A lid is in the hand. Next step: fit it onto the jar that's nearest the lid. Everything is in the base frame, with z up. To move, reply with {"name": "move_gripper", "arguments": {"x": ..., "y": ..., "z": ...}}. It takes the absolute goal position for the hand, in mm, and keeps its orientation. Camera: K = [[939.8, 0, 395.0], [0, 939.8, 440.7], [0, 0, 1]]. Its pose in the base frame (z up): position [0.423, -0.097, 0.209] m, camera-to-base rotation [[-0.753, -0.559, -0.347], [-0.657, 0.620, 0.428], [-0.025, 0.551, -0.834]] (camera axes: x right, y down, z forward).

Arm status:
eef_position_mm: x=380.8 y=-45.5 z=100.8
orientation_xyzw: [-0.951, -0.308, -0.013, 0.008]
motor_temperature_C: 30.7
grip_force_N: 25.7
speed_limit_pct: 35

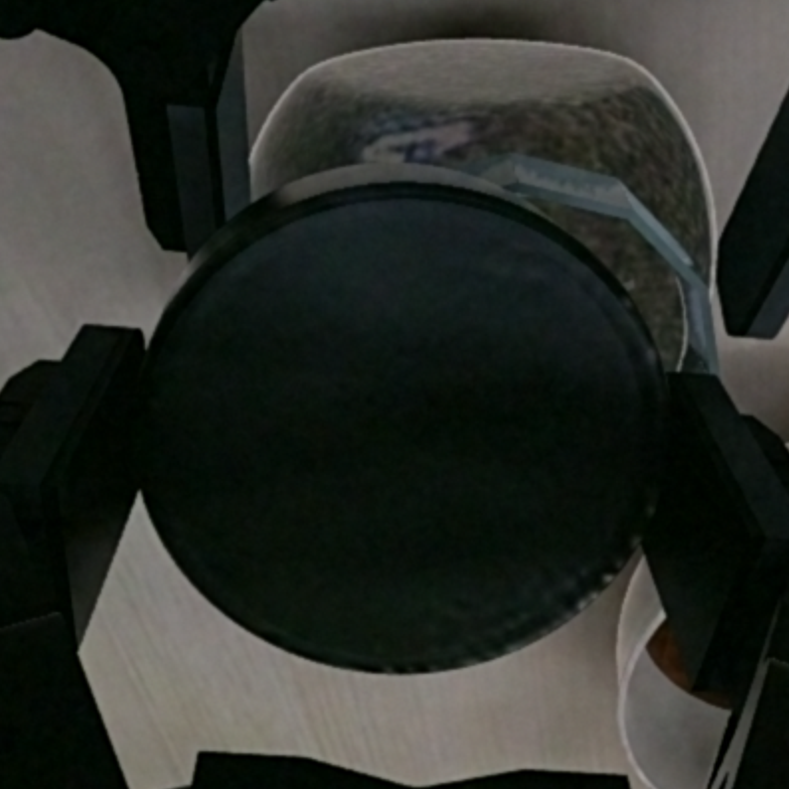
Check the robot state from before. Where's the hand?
x=380.8 y=-45.5 z=100.8
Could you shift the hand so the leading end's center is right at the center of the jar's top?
{"name": "move_gripper", "arguments": {"x": 367.0, "y": -56.2, "z": 93.0}}
